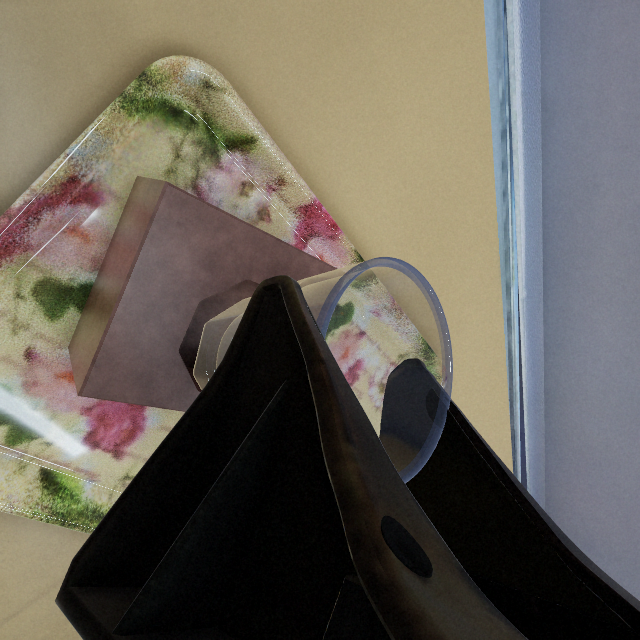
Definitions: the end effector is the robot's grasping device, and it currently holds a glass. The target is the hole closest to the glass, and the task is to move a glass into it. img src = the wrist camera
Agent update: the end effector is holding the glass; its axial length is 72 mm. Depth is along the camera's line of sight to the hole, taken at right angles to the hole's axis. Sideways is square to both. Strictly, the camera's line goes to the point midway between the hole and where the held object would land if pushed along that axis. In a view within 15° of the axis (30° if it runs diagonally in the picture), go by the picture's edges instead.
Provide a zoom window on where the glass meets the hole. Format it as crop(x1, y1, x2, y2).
crop(40, 130, 420, 510)
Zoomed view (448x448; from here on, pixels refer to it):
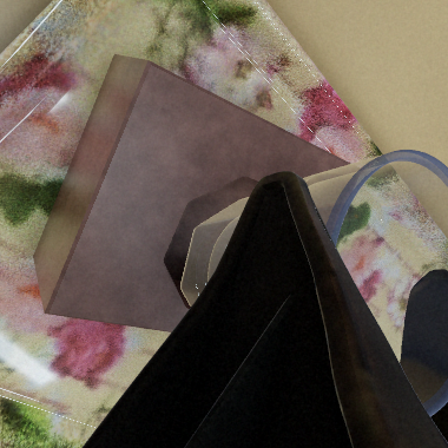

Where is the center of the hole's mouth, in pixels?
(240, 250)

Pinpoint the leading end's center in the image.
(244, 272)

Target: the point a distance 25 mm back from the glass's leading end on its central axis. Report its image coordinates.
(291, 275)

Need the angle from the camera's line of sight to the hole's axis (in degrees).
32.3

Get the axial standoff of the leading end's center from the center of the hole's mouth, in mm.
15.3

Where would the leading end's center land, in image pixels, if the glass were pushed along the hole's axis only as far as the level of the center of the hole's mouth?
(227, 256)

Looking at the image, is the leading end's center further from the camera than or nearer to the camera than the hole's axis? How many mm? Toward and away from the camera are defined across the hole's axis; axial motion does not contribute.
2.6 mm nearer

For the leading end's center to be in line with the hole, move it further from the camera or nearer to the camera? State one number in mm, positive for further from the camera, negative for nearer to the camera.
2.6

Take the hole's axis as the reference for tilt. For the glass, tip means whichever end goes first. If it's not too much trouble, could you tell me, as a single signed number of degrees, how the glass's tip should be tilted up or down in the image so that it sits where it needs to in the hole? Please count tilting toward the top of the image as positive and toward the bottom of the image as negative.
+21.2°

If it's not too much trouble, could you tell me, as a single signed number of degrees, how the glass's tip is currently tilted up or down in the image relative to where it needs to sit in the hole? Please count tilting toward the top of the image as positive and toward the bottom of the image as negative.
-21.2°

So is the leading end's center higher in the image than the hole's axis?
No

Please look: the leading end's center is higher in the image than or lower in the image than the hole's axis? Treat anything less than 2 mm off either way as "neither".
Lower
